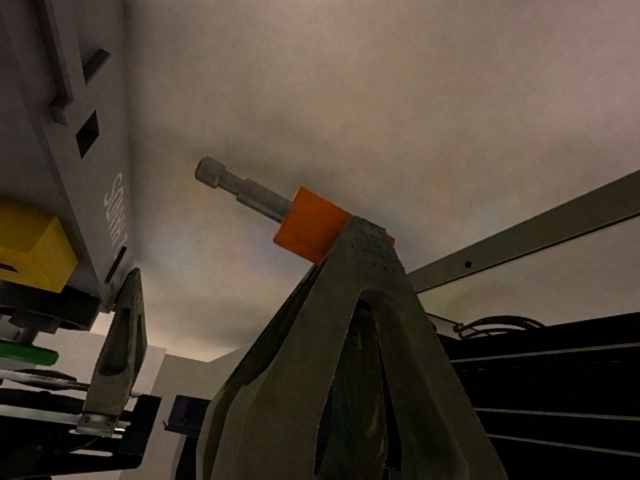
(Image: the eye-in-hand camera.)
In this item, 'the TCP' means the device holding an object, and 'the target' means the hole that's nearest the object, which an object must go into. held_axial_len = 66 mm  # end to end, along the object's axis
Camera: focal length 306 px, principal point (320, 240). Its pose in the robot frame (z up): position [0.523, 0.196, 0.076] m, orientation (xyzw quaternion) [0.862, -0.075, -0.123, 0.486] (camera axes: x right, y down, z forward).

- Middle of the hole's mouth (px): (88, 134)
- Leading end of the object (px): (200, 166)
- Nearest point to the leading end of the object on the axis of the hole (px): (195, 177)
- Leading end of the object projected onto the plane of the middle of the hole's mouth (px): (99, 124)
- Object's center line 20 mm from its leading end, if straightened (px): (264, 192)
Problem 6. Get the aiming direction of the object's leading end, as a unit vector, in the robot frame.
[-0.77, 0.61, -0.18]
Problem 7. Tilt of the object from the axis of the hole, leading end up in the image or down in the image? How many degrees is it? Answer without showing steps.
6.3° up
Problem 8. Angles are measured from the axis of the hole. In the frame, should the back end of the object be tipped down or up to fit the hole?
up
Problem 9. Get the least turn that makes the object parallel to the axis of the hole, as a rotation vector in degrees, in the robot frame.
[7, 8, -5]
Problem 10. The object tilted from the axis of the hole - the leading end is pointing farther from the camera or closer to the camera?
Farther
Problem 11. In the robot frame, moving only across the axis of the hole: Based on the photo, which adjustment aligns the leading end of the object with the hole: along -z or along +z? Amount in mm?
5.4 mm +z
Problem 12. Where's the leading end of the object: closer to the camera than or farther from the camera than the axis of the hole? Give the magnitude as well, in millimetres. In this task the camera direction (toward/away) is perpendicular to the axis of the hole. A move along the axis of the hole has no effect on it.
4.4 mm farther
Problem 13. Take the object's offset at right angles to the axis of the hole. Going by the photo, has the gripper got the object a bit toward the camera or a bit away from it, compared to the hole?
A bit away from the camera, 4.4 mm.
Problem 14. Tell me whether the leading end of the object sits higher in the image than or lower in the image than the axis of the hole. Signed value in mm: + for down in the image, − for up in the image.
-3.4
